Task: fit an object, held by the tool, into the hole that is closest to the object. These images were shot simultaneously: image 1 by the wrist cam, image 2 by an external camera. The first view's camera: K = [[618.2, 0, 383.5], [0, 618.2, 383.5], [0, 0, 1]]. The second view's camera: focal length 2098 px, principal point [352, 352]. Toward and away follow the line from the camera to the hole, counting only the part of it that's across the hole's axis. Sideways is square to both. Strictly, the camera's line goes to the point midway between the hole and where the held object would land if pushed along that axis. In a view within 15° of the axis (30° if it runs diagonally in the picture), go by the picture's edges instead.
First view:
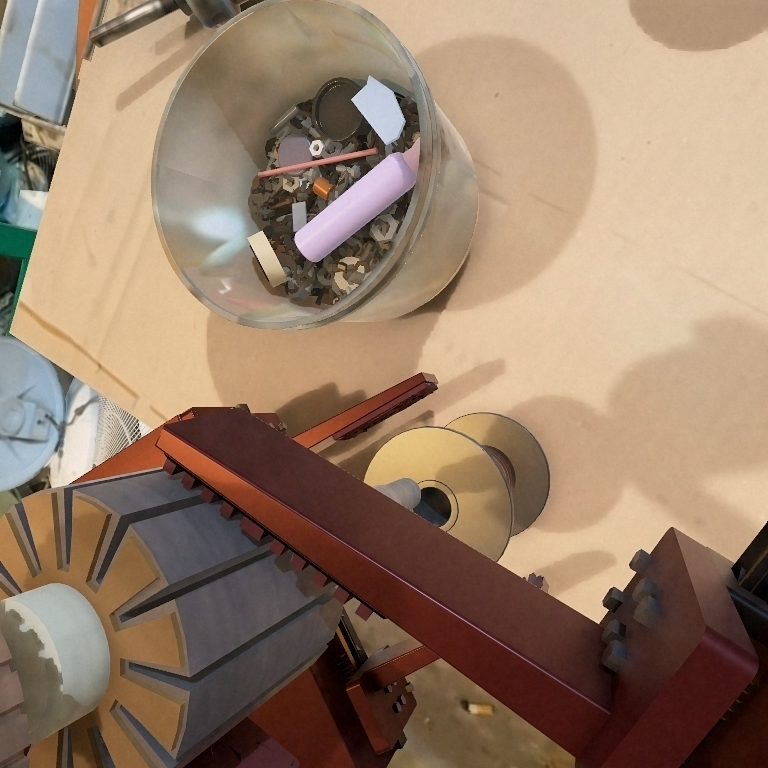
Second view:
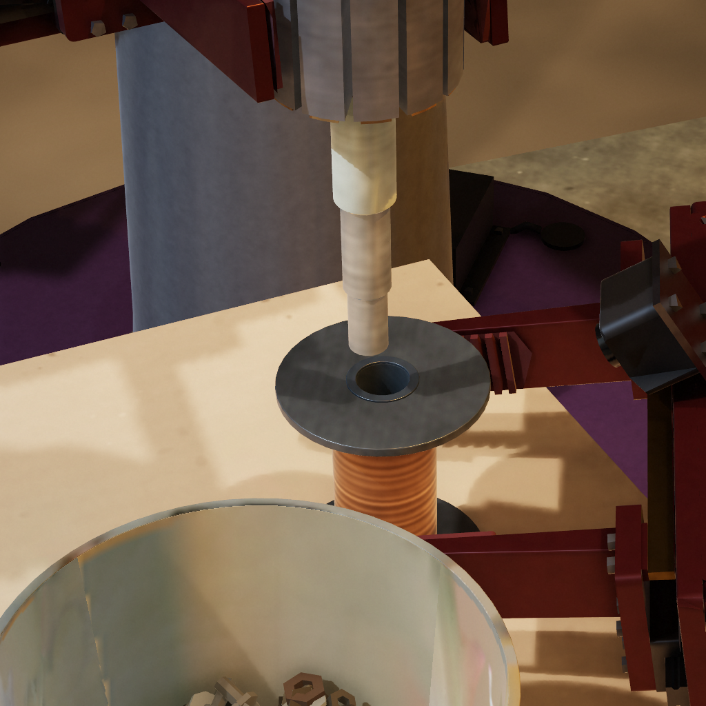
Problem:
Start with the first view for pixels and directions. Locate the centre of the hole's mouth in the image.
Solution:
[431, 507]

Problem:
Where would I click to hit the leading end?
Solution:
[407, 492]

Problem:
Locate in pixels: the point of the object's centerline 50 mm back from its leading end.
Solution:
[325, 530]

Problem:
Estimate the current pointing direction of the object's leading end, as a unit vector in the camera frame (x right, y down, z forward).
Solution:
[0.44, -0.03, 0.90]

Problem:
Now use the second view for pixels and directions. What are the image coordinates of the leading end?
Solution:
[368, 346]

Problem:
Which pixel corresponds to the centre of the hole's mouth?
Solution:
[382, 378]

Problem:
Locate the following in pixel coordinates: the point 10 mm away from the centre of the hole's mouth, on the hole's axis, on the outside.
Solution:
[382, 347]

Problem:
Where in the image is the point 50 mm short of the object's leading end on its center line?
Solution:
[364, 178]

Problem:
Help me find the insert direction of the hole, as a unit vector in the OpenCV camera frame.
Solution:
[0.03, 0.79, 0.61]

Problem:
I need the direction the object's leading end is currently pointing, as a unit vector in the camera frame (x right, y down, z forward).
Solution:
[0.02, 0.78, 0.62]

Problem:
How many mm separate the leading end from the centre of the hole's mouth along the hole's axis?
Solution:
16 mm

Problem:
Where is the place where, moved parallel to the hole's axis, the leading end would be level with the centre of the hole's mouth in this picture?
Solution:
[370, 396]

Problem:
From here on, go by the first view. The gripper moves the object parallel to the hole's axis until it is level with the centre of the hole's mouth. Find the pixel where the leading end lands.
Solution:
[426, 483]

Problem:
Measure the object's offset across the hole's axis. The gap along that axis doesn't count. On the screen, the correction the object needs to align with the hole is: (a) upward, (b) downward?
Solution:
(b) downward

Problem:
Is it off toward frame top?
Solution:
Yes

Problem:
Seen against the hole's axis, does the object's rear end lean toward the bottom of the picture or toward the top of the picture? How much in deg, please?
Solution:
up, 1°

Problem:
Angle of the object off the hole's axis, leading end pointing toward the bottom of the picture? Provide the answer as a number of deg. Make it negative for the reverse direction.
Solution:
1

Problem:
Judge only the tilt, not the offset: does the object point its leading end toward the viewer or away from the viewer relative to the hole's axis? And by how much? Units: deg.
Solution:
0°

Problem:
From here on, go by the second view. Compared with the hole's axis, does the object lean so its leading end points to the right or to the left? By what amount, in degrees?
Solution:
0°
